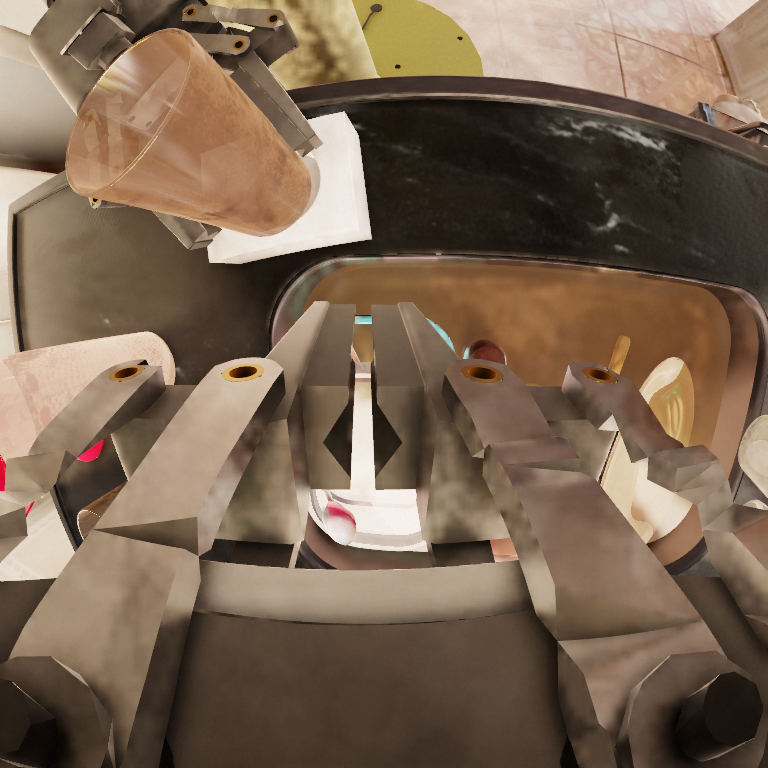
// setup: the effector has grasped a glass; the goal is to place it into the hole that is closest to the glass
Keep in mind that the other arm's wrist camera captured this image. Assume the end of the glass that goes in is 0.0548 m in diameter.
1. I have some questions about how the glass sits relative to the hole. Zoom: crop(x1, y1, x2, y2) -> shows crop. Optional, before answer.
crop(120, 60, 490, 430)
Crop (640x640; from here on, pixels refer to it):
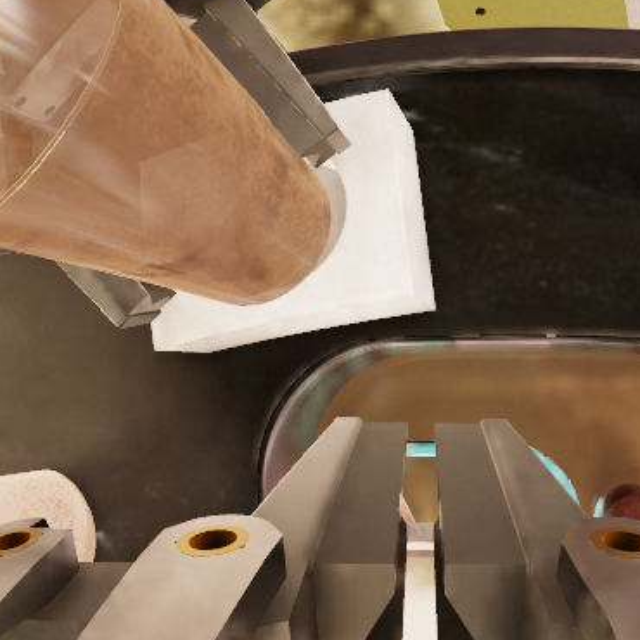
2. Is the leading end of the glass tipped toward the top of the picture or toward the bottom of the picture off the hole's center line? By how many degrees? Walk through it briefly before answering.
Leading end at (261, 233)
50 mm back along its center line: (171, 177)
If it were straight, that would be at (183, 197)
The difference has a component of 24.1 px toward the top of the picture
At about 3.53 px/mm, that's 24.1 / 3.53 = 6.8 mm
Its rear end leans asin(6.8 / 50) = 8° that way, so its leading end points toward the bottom of the picture
Final answer: Down, 8 deg
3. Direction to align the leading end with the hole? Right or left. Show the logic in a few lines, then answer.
Leading end at (261, 233), hole at (271, 214)
Gap along the axis ≈ 20.0 mm
Pushed straight in, it lands at (285, 244)
Its miss has a component of 14.4 px right
Scale that way ≈ 2.61 px/mm
Offset = 14.4 / 2.61 = 5.5 mm
Final answer: Left
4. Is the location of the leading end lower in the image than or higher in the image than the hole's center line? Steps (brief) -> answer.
Leading end at (261, 233), hole at (271, 214)
Gap along the axis ≈ 20.0 mm
Pushed straight in, it lands at (285, 244)
Its miss has a component of 31.3 px toward the bottom of the picture
Scale that way ≈ 2.65 px/mm
Offset = 31.3 / 2.65 = 11.8 mm
Final answer: Lower
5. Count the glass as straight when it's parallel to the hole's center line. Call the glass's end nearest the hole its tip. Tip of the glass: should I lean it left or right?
Left.
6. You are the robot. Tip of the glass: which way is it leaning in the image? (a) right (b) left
a
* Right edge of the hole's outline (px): (347, 206)
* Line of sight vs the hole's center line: 28 deg
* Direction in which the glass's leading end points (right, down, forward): [0.22, -0.13, 0.97]
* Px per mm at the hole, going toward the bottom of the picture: 2.6
